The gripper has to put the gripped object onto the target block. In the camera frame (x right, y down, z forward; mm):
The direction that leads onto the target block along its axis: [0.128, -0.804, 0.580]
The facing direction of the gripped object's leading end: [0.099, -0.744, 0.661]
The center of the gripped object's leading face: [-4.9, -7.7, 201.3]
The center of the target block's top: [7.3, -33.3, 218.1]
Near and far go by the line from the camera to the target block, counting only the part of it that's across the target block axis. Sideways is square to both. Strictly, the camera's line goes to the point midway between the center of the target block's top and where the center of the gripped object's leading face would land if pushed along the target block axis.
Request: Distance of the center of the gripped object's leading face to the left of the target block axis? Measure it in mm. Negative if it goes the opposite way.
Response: 8
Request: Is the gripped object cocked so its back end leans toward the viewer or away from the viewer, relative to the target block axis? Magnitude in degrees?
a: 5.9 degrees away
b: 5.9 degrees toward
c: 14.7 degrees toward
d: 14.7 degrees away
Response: b
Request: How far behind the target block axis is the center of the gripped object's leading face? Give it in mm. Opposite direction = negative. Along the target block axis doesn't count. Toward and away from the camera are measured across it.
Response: 2
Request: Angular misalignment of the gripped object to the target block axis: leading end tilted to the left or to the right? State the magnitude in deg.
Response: left, 1.0 degrees
